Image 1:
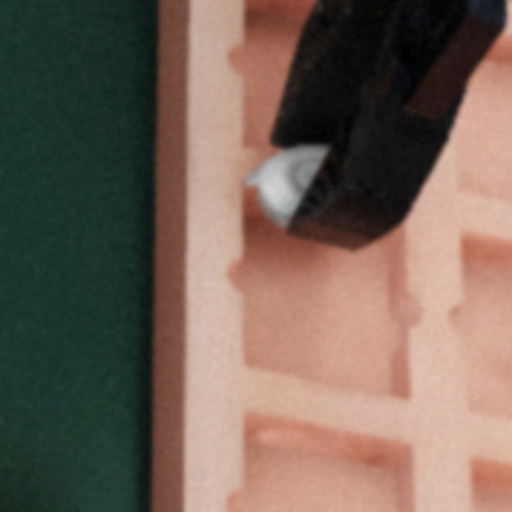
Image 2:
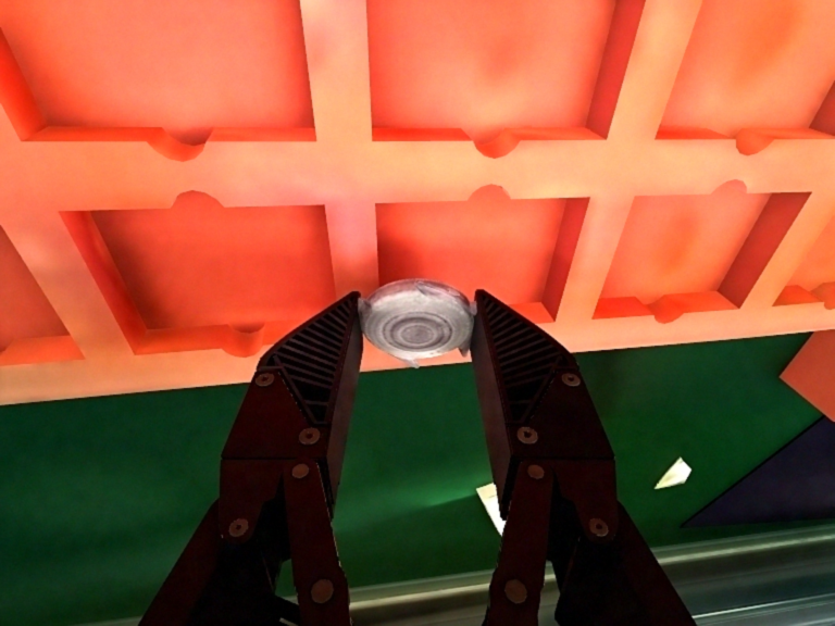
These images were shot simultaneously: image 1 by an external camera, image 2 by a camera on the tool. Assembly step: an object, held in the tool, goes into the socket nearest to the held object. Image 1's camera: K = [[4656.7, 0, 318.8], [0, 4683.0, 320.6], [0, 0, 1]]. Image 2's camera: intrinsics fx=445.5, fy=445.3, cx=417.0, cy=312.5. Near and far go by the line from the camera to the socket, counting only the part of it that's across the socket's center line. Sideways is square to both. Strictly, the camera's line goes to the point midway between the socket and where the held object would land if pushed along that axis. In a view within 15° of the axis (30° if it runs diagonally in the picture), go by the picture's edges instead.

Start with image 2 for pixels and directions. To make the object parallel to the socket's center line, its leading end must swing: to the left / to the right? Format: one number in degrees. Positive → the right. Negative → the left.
-14.1
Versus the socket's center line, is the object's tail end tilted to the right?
No
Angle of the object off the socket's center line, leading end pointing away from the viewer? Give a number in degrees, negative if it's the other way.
-11.1
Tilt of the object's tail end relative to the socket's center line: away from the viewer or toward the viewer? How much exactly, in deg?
11.1° away
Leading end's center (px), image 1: [316, 200]
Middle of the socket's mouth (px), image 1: [325, 291]
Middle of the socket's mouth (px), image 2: [477, 270]
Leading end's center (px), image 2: [417, 312]
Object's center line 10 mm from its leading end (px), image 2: [417, 333]
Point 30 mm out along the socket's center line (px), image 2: [501, 314]
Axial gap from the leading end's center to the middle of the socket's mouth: 14.1 mm
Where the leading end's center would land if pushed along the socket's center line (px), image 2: [411, 291]
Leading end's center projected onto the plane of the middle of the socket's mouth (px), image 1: [301, 225]
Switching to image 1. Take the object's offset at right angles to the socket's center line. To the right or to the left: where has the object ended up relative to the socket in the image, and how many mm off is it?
To the left, 18.8 mm
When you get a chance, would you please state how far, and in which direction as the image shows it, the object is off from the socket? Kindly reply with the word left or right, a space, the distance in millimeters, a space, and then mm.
left 18.8 mm
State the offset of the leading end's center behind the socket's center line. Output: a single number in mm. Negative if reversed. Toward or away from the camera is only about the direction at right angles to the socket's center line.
20.9
